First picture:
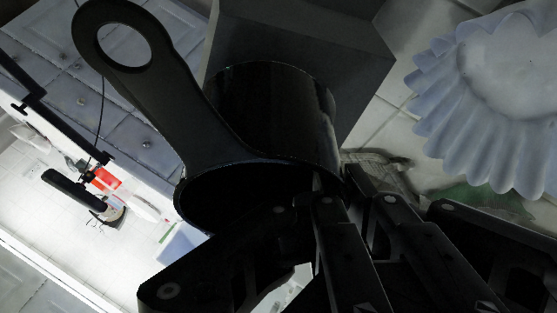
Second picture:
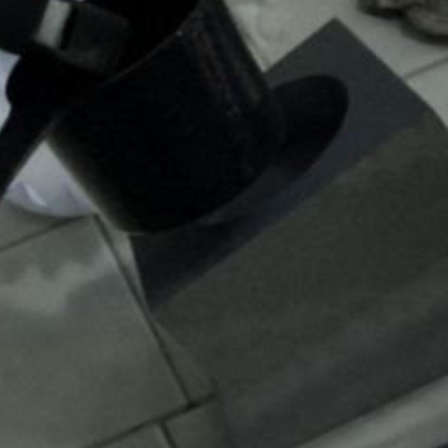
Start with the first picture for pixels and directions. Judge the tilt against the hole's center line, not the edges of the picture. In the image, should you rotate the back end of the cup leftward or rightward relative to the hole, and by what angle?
Rightward, 7°
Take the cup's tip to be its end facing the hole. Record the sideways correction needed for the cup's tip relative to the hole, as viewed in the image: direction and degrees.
Left, 7°
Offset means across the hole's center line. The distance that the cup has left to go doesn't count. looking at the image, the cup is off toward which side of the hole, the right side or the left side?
the left side
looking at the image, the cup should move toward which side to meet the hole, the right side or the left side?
the right side
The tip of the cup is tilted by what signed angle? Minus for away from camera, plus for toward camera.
+6°
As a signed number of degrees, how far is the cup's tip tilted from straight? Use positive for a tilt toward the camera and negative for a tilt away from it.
+6°
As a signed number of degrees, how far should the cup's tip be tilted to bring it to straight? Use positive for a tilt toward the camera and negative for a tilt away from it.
-6°
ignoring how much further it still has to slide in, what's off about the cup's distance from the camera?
it's too close
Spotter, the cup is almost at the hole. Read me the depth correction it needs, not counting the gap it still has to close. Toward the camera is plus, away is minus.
-25.3 mm
